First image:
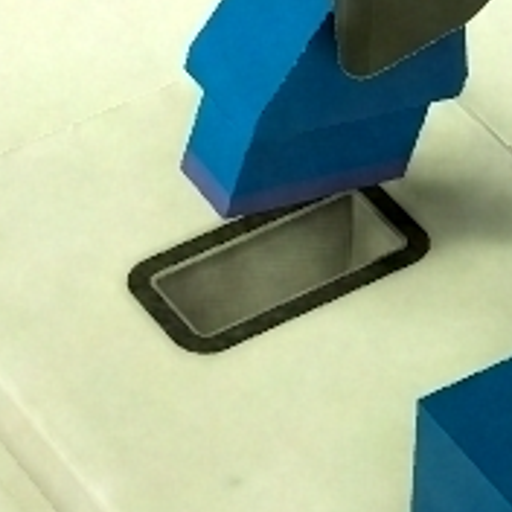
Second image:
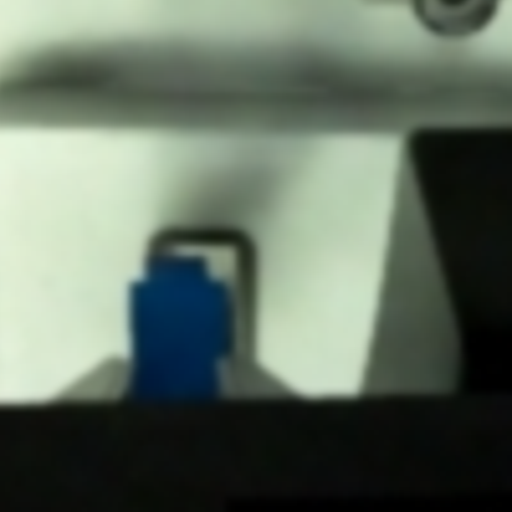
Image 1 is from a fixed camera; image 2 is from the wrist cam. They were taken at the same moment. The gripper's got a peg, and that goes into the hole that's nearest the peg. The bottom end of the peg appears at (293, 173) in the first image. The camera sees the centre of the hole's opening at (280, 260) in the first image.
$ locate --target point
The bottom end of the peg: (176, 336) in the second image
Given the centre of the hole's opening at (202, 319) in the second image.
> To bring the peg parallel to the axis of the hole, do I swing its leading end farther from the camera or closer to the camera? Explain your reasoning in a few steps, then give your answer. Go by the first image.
If it were straight, the peg would be seen about 48° from end-on
It's seen about 53° from end-on
Its rear end leans 53 - 48 = 5° farther from the camera, so its leading end points closer to the camera
=> Farther
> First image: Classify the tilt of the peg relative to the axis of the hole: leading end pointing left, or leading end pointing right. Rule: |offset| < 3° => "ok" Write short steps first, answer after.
Leading end at (293, 173)
10 mm back along its center line: (325, 76)
If it were straight, that would be at (295, 78)
The difference has a component of 30.0 px right
At about 12.65 px/mm, that's 30.0 / 12.65 = 2.4 mm
Its rear end leans asin(2.4 / 10) = 14° that way, so its leading end points left
=> Left
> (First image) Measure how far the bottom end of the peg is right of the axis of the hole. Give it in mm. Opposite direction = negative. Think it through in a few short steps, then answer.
Leading end at (293, 173), hole at (280, 260)
Gap along the axis ≈ 6.4 mm
Pushed straight in, it lands at (291, 230)
Its miss has a component of 11.4 px right
Scale that way ≈ 12.22 px/mm
Offset = 11.4 / 12.22 = 0.9 mm
=> 0.9
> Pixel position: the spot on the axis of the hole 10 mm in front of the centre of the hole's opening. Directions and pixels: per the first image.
(281, 169)
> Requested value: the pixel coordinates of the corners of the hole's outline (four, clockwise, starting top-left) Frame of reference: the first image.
(152, 278), (352, 190), (404, 243), (203, 334)
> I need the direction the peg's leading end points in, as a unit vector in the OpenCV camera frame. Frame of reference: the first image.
[-0.28, 0.78, 0.56]
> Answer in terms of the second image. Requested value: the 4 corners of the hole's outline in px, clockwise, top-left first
(167, 246), (235, 247), (235, 390), (169, 389)
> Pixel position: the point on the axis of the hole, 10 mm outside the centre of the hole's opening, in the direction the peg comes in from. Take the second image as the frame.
(197, 380)
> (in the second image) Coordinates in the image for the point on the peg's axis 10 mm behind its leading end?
(178, 380)
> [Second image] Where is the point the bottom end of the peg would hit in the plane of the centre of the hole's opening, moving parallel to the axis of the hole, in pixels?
(180, 298)
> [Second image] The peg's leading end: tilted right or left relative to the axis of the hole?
Left
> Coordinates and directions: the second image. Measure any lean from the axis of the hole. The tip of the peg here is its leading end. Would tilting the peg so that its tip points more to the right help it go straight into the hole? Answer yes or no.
yes
